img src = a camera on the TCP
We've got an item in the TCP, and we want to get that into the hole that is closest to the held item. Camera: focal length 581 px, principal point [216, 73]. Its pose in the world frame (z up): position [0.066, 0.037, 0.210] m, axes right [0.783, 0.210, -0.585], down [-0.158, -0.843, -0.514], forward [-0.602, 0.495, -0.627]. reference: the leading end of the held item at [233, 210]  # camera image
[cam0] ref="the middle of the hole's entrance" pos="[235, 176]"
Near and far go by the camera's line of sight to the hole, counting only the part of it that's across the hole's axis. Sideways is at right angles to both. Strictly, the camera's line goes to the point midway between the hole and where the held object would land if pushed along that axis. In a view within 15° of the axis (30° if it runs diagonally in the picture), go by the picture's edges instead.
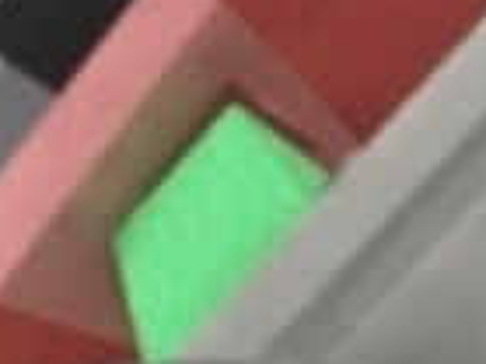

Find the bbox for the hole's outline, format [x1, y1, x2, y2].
[127, 66, 322, 270]

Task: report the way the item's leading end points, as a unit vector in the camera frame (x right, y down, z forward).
[-0.31, -0.38, 0.87]

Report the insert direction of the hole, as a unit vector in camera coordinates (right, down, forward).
[-0.55, -0.32, 0.77]

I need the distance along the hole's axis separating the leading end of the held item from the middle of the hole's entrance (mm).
10.8

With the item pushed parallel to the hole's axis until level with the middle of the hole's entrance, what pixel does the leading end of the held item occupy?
[215, 194]

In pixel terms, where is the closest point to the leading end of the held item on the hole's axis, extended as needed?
[253, 190]

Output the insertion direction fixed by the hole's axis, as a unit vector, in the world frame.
[-0.85, 0.53, 0.00]

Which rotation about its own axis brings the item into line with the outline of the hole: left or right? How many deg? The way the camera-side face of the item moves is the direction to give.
2° right

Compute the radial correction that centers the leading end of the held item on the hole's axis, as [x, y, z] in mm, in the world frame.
[4.8, 7.6, -2.2]

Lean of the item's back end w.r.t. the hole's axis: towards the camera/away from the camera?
towards

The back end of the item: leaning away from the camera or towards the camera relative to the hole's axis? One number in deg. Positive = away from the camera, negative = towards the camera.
-9

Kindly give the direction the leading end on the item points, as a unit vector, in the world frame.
[-0.71, 0.68, -0.17]

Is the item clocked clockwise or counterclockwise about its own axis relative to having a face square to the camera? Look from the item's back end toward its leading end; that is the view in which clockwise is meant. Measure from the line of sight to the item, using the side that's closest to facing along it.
counterclockwise

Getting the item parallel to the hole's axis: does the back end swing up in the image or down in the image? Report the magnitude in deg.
12° up

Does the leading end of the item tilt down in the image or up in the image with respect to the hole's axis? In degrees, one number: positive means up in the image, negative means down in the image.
12
